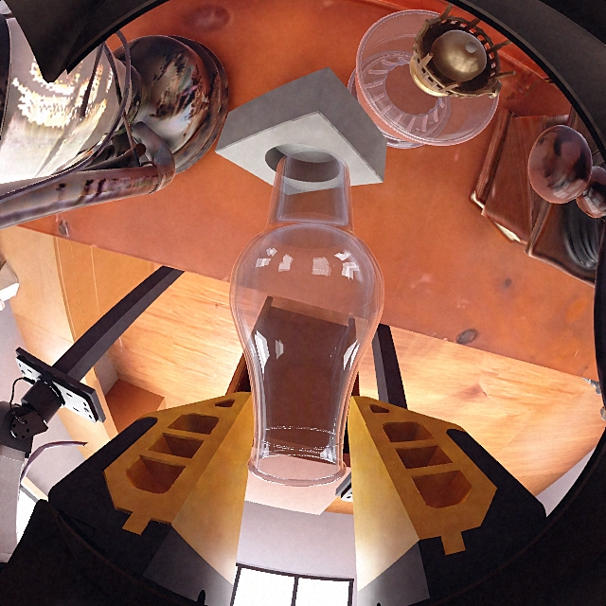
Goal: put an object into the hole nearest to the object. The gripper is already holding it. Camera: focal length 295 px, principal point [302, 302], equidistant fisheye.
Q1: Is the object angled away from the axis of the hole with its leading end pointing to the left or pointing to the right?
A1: left
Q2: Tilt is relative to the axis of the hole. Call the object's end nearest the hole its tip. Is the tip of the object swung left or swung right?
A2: It's swung left.
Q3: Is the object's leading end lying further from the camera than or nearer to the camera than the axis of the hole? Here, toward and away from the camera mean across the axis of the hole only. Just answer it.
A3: nearer
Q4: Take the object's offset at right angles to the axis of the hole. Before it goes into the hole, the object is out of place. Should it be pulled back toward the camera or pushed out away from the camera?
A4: Pushed out
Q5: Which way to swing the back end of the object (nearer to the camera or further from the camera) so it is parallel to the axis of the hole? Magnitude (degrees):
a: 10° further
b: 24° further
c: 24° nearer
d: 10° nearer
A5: a
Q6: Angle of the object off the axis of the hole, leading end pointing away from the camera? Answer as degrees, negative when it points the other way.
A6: 10
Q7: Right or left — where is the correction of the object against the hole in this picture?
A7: Left
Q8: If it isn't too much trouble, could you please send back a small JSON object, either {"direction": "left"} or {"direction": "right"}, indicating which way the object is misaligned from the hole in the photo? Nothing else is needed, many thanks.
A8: {"direction": "right"}
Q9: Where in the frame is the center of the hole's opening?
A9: [302, 164]
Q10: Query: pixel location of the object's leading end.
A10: [312, 171]
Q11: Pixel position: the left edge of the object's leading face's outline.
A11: [276, 167]
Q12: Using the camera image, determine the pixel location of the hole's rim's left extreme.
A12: [264, 158]
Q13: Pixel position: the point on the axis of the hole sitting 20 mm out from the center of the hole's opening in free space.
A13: [293, 205]
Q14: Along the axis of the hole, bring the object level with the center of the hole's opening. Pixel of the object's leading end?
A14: [316, 153]
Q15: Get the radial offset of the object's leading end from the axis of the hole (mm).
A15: 12.8 mm
